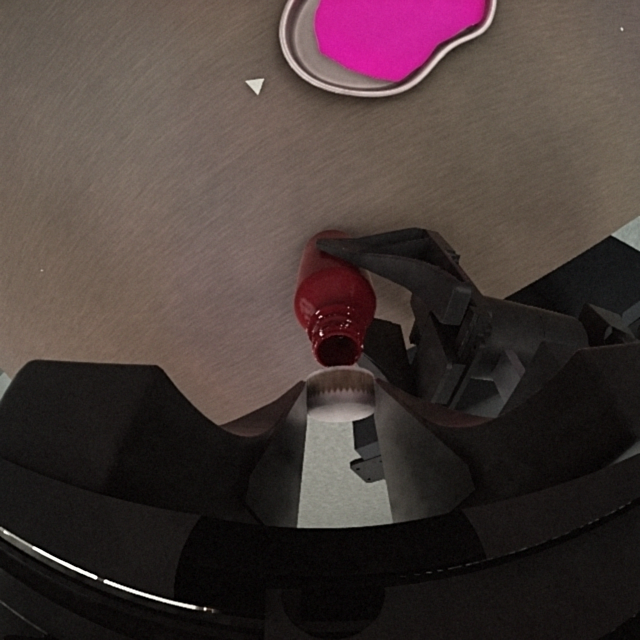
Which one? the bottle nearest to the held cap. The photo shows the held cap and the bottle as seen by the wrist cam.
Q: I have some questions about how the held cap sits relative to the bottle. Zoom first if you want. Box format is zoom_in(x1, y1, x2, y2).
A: zoom_in(240, 260, 420, 440)
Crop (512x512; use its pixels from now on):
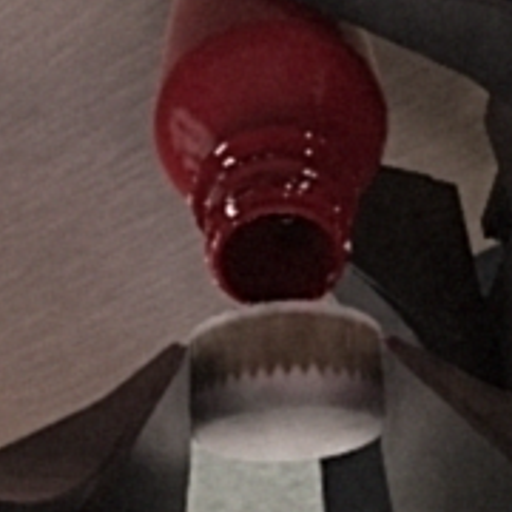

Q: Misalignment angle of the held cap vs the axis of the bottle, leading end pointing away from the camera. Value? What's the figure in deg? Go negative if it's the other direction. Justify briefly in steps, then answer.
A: If it were straight, the held cap would be seen about 43° from end-on
It's seen about 67° from end-on
Its back end leans 67 - 43 = 24° further from the camera, so its leading end points nearer to the camera
=> -24

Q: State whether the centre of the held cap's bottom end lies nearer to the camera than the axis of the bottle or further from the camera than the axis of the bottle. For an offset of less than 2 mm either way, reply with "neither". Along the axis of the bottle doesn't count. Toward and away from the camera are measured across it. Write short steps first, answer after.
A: Leading end at (283, 342), bottle at (279, 261)
Gap along the axis ≈ 27.3 mm
Pushed straight on, it lands at (278, 238)
Its miss has a component of 23.1 px nearer to the camera
Scale that way ≈ 4.47 px/mm
Offset = 23.1 / 4.47 = 5.2 mm
=> nearer
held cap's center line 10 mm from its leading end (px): (287, 403)
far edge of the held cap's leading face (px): (285, 377)
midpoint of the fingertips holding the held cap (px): (277, 361)
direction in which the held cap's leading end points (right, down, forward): [-0.03, -0.83, 0.56]
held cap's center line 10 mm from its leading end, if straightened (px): (286, 388)
